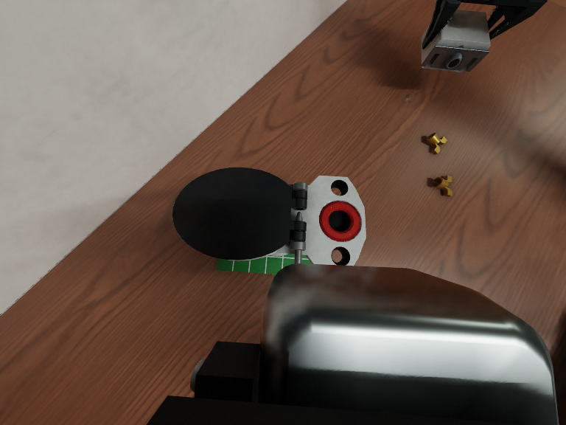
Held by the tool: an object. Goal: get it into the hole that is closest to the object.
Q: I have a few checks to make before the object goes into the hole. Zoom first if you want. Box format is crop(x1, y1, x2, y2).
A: crop(230, 180, 330, 280)
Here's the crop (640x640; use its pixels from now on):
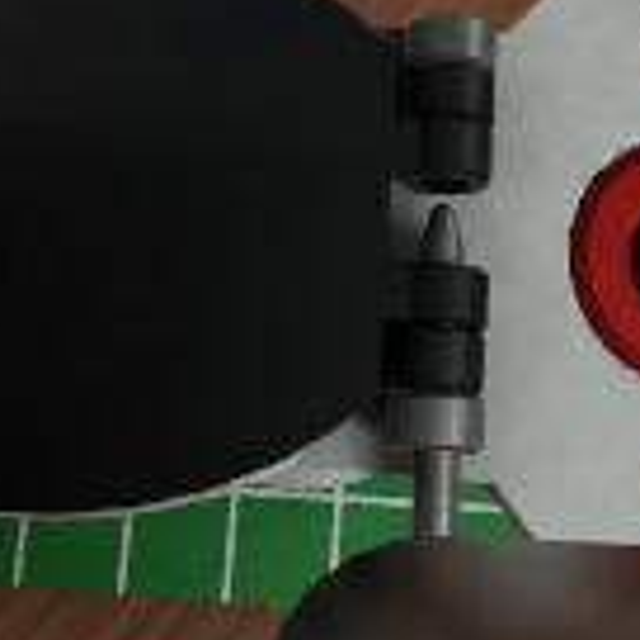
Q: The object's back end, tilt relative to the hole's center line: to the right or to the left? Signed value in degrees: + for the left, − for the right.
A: -1.1
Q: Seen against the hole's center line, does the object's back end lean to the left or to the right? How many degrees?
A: 1.1° right
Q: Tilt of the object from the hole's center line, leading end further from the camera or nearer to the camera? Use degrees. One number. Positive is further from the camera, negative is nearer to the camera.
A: 0.5
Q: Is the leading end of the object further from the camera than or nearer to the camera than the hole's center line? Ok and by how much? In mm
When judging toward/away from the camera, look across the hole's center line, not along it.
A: Unclear from this view: somewhere between 3.0 mm nearer and 8.0 mm further. A closer look or another angle would help.
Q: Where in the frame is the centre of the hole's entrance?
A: (444, 185)
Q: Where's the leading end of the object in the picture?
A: (443, 202)
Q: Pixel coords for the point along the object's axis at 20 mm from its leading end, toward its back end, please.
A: (439, 350)
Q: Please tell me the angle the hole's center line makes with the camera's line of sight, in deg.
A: 74.9
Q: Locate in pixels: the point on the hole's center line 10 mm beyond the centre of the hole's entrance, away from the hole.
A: (441, 256)
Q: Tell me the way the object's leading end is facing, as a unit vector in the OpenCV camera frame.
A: [0.05, -0.97, 0.24]
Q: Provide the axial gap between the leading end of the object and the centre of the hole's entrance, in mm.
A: 2.9
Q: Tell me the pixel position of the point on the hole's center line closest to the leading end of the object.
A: (443, 205)
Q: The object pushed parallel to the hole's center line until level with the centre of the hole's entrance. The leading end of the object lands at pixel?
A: (443, 182)
